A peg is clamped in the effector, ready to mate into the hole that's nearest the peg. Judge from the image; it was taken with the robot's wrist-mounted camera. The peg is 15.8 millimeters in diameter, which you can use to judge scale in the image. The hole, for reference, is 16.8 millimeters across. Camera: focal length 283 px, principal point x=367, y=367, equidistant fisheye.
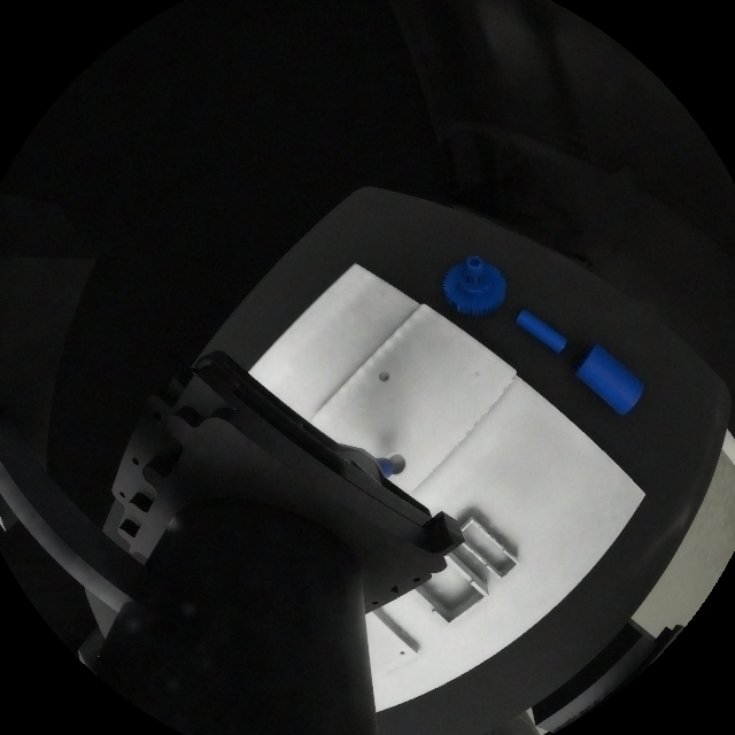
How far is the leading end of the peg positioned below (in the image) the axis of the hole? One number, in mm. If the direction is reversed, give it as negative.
4
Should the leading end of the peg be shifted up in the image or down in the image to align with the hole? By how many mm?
up, 4 mm
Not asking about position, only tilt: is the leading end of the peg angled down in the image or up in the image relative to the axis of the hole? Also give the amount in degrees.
Hard to tell from this view: somewhere between 54° up and 3° down. A closer look or another angle would help.
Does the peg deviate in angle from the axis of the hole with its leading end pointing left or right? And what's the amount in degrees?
Unclear from this view: somewhere between 7° left and 50° right. A closer look or another angle would help.
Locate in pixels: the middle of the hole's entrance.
x=394, y=463
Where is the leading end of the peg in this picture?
x=383, y=468
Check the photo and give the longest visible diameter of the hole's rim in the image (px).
22 px
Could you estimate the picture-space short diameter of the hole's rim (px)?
21 px
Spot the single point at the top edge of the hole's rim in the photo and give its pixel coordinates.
x=394, y=452
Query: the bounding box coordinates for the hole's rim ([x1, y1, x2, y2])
[384, 453, 405, 474]
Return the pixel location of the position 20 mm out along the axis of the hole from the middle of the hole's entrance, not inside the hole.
x=388, y=462
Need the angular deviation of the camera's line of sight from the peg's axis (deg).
24°
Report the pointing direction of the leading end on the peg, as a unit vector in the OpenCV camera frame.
[0.44, 0.26, 0.86]
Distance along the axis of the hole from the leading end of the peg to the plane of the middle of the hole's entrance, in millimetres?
Unclear when looking along the axis: probably 10 to 33 mm. A side view would help.
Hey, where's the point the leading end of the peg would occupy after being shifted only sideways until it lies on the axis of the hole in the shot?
x=388, y=462
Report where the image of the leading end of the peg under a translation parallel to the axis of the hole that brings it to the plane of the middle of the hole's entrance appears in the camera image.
x=389, y=468
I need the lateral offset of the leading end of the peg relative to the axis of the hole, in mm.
5 mm
